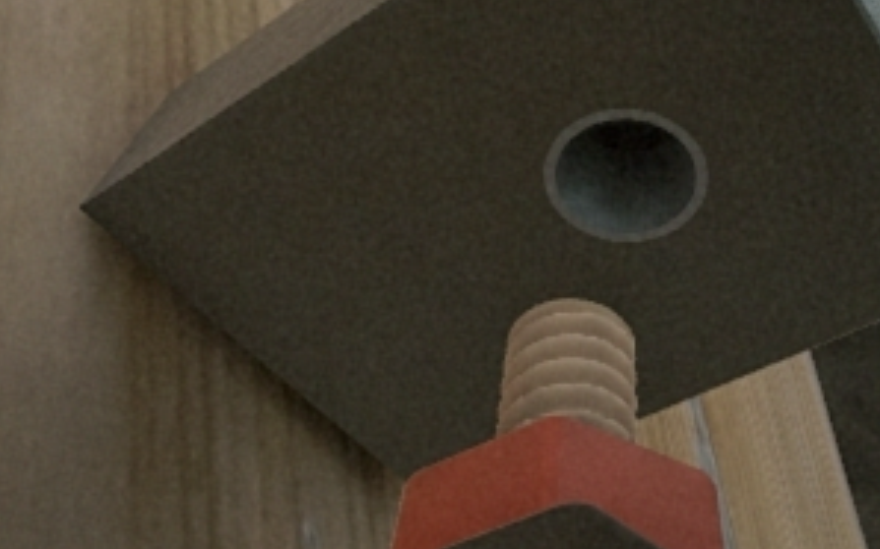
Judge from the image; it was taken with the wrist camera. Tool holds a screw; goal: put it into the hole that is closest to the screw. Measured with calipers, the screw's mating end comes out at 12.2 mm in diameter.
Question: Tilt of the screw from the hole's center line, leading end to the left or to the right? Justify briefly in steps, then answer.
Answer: Leading end at x=571, y=341
10 mm back along its center line: x=567, y=419
If it were straight, that would be at x=562, y=423
The difference has a component of 5.3 px to the right
At about 11.41 px/mm, that's 5.3 / 11.41 = 0.5 mm
Its rear end leans asin(0.5 / 10) = 3° that way, so its leading end points to the left
So: Left
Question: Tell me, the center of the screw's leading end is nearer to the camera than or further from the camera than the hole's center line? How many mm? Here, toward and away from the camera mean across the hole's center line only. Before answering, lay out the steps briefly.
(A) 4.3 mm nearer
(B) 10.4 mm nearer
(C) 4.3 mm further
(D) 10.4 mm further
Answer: Leading end at x=571, y=341, hole at x=625, y=178
Gap along the axis ≈ 33.2 mm
Pushed straight in, it lands at x=592, y=147
Its miss has a component of 28.1 px nearer to the camera
Scale that way ≈ 6.57 px/mm
Offset = 28.1 / 6.57 = 4.3 mm
So: A
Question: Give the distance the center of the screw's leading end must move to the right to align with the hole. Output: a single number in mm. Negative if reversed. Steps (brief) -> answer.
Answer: Leading end at x=571, y=341, hole at x=625, y=178
Gap along the axis ≈ 33.2 mm
Pushed straight in, it lands at x=592, y=147
Its miss has a component of 35.4 px to the left
Scale that way ≈ 8.04 px/mm
Offset = 35.4 / 8.04 = 4.4 mm
So: 4.4
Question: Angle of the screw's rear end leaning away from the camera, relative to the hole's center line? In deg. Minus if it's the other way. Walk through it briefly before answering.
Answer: Leading end at x=571, y=341
10 mm back along its center line: x=567, y=419
If it were straight, that would be at x=562, y=423
The difference has a component of 4.3 px nearer to the camera
At about 7.61 px/mm, that's 4.3 / 7.61 = 0.6 mm
Its rear end leans asin(0.6 / 10) = 3° that way, so its leading end points further from the camera
So: -3
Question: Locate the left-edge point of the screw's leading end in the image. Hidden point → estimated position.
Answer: x=507, y=338
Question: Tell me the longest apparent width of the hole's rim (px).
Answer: 141 px
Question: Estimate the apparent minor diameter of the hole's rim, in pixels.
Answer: 114 px
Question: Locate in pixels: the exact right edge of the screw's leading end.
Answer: x=634, y=345
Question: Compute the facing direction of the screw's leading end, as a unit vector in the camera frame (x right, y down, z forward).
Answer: [0.01, -0.53, 0.85]
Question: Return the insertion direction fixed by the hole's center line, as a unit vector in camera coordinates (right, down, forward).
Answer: [0.06, -0.57, 0.82]
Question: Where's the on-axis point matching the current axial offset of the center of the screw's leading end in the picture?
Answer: x=613, y=376
